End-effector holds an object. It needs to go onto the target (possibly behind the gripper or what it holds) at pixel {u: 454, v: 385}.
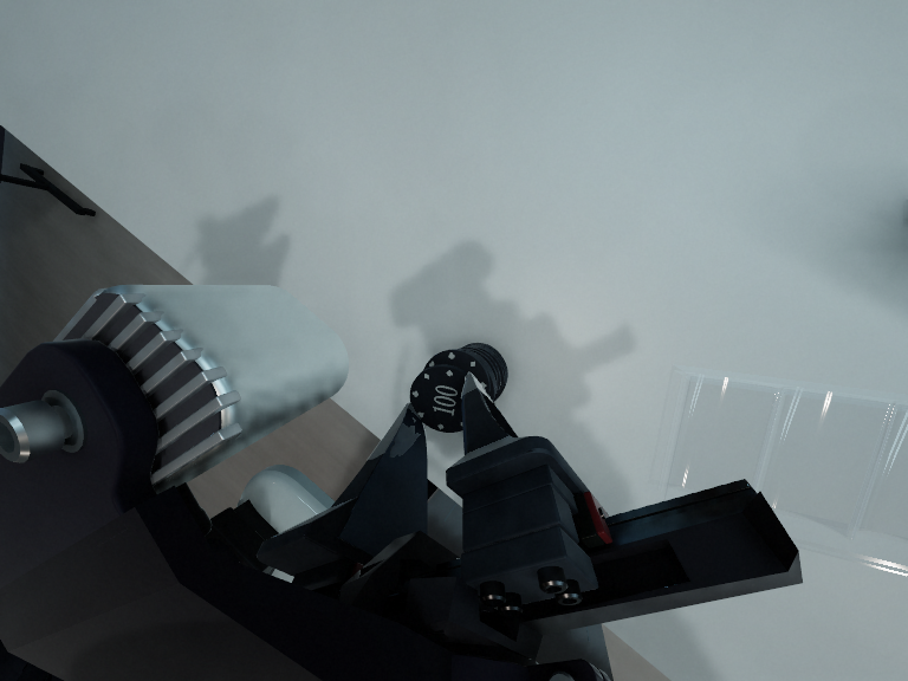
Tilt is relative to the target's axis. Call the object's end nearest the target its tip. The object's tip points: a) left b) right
a
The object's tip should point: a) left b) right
b
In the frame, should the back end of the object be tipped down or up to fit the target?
up
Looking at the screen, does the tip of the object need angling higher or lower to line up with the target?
Lower
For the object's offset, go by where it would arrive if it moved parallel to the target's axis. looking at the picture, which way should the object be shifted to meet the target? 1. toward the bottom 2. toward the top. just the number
2
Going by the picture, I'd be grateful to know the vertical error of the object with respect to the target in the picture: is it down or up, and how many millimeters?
Down, 5.9 mm
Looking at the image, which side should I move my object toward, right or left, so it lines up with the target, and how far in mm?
Right, 2.7 mm
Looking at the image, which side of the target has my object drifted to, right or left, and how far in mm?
Left, 2.7 mm
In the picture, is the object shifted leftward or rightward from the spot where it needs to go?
It's shifted leftward.
